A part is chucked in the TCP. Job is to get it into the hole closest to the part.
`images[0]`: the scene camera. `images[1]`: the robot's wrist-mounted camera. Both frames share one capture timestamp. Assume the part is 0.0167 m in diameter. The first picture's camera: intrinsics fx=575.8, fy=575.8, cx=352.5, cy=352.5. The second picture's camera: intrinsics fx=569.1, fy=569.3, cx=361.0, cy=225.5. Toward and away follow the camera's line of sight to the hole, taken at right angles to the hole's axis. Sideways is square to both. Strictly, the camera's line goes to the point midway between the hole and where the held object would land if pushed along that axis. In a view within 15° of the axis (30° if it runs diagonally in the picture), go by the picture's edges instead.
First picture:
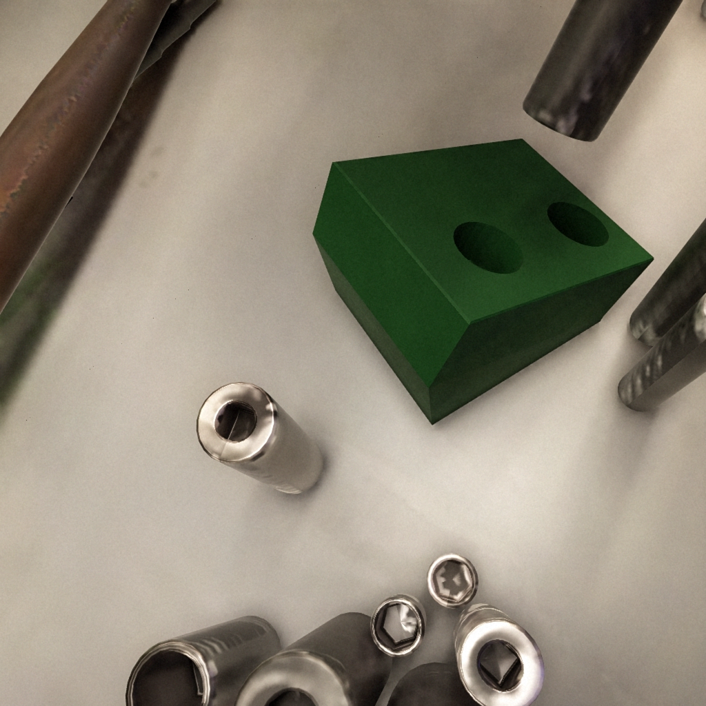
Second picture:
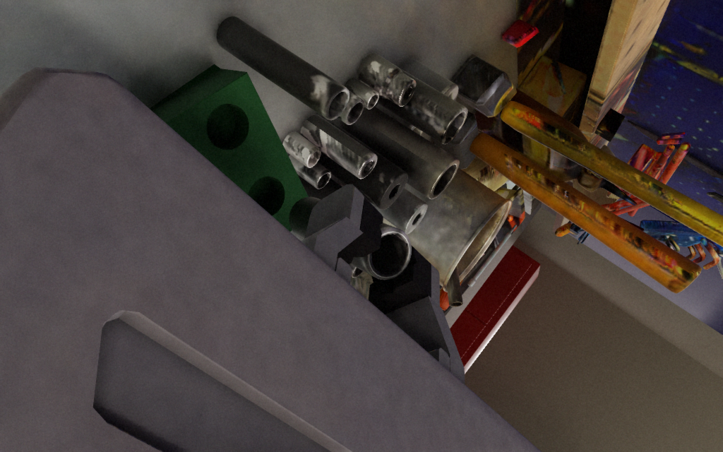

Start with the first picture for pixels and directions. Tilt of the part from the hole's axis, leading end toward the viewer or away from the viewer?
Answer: toward
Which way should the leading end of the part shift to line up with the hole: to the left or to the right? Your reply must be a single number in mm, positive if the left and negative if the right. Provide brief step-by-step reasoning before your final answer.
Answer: Leading end at [557, 124], hole at [488, 246]
Gap along the axis ≈ 33.2 mm
Pushed straight in, it lands at [486, 245]
Its miss has a component of 2.4 px to the left
Scale that way ≈ 4.05 px/mm
Offset = 2.4 / 4.05 = 0.6 mm
Answer: -0.6
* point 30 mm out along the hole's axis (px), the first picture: [551, 139]
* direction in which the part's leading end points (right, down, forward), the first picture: [-0.33, 0.72, 0.60]
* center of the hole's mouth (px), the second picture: [266, 197]
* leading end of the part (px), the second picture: [307, 216]
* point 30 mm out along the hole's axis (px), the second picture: [303, 213]
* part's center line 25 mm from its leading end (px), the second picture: [335, 229]
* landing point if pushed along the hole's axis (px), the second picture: [265, 198]
